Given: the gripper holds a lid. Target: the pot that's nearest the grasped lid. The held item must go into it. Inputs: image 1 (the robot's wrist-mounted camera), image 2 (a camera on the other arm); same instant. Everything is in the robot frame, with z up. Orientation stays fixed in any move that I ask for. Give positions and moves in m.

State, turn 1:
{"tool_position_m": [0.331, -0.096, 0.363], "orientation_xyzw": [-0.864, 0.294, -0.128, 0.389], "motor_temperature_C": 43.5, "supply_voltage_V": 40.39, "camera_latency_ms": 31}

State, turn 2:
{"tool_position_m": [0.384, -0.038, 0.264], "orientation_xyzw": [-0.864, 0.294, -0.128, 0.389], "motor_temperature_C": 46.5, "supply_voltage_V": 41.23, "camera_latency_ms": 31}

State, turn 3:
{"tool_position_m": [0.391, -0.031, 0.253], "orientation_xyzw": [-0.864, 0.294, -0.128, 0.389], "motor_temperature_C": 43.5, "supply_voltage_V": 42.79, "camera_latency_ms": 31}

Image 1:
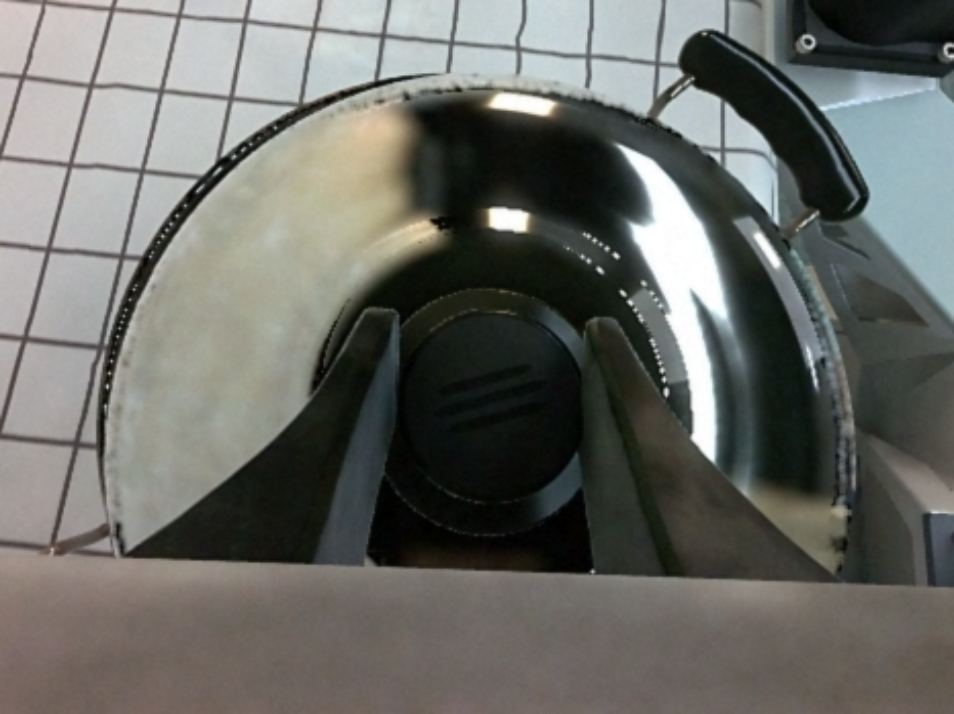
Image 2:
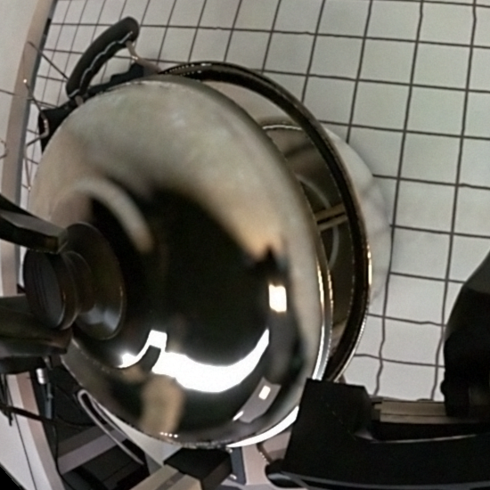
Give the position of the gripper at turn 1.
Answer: [0.331, -0.096, 0.363]
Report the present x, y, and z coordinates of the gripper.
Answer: [0.391, -0.031, 0.253]
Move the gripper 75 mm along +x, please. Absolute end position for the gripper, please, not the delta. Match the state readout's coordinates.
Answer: [0.466, -0.031, 0.253]
